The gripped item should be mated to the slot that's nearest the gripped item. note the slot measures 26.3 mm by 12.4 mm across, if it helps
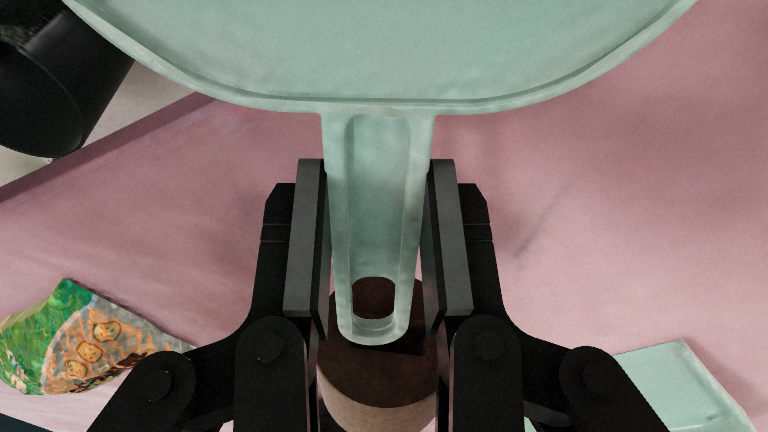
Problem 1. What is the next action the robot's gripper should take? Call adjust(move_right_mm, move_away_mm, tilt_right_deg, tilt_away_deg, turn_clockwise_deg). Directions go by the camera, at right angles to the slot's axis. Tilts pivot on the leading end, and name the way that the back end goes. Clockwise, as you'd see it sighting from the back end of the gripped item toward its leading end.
adjust(4.2, 2.1, 0, -11, 8)
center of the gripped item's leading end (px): [372, 336]
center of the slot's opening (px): [386, 333]
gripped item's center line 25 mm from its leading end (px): [373, 282]
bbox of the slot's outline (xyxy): [342, 311, 428, 357]
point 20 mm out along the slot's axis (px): [388, 302]
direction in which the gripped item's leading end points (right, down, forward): [-0.03, 0.77, 0.63]
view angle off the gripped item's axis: 36°
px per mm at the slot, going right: 3.1
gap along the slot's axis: 1.8 mm
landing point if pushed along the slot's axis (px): [372, 339]
